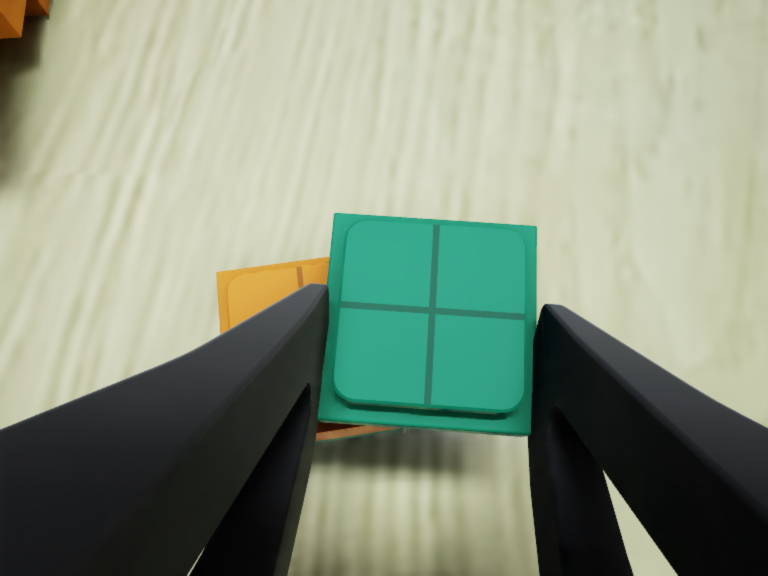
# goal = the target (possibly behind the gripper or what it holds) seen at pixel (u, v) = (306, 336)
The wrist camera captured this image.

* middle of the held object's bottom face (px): (425, 330)
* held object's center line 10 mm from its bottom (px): (430, 317)
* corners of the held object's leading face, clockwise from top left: (338, 233), (523, 245), (521, 437), (320, 422)
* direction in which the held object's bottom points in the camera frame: [0.00, 0.26, 0.96]
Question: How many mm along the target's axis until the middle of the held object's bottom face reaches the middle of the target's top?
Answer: Unclear from nearly end-on: about 2 to 13 mm. A look from the side would settle it.
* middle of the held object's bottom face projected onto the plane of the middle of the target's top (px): (423, 337)
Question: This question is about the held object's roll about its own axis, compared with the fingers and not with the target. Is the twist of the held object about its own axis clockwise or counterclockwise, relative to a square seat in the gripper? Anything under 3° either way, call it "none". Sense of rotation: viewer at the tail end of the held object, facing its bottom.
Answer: none
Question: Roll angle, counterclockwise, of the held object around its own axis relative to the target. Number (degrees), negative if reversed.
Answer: -13
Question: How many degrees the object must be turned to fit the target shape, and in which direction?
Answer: 13° counterclockwise
